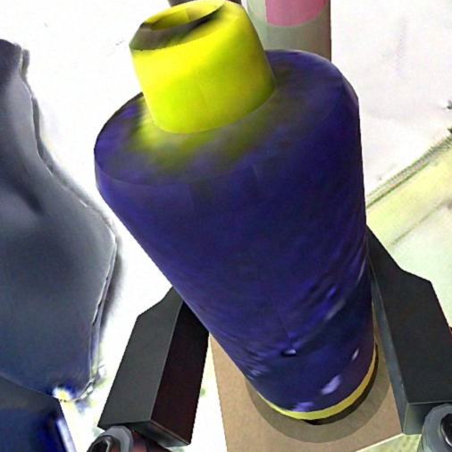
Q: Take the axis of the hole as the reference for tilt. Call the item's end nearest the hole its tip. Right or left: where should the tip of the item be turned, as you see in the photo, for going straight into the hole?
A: right
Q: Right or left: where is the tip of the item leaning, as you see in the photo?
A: left
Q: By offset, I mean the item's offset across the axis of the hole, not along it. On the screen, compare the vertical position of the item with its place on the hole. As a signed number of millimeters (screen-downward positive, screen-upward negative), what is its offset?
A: -0.7 mm
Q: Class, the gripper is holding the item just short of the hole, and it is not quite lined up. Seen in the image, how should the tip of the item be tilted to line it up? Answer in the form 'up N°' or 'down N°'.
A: up 8°
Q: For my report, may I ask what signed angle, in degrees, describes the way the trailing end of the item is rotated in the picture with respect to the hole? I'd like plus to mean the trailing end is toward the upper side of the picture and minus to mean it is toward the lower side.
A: +8°
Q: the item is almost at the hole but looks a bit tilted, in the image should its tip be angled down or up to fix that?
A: its tip should be angled up.
